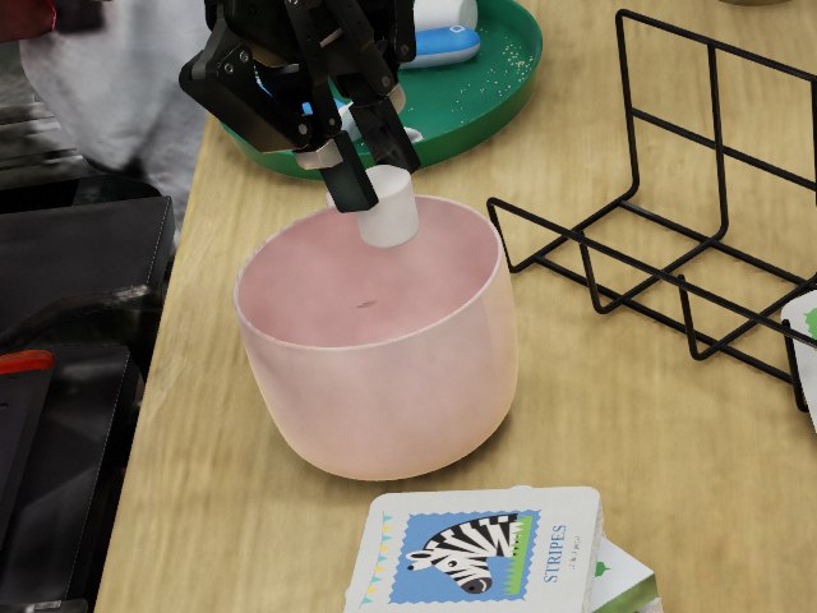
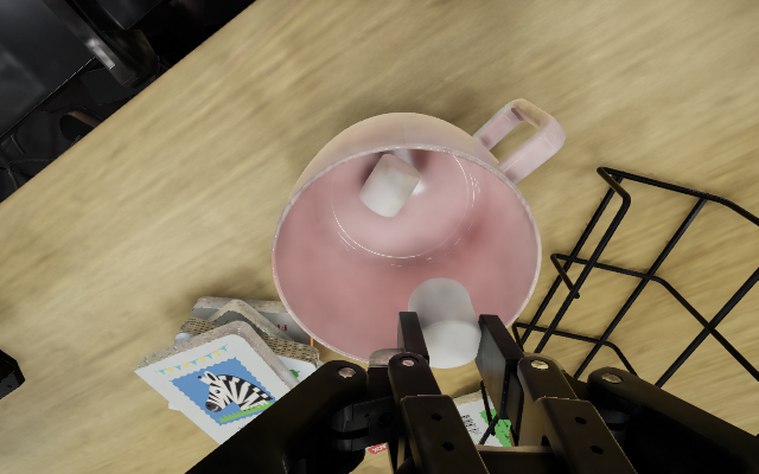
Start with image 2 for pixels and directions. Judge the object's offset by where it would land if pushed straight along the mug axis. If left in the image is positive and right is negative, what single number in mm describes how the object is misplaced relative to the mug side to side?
-13 mm
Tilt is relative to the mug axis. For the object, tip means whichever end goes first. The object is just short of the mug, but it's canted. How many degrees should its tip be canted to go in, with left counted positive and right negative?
-2°
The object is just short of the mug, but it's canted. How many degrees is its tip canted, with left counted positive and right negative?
+2°
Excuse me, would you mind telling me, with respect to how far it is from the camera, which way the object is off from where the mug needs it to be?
Too far from the camera
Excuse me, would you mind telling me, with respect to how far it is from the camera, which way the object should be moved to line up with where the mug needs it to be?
Nearer the camera
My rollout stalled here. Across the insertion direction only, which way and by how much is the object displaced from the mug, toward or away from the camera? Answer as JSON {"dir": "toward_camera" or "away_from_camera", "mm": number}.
{"dir": "away_from_camera", "mm": 7}
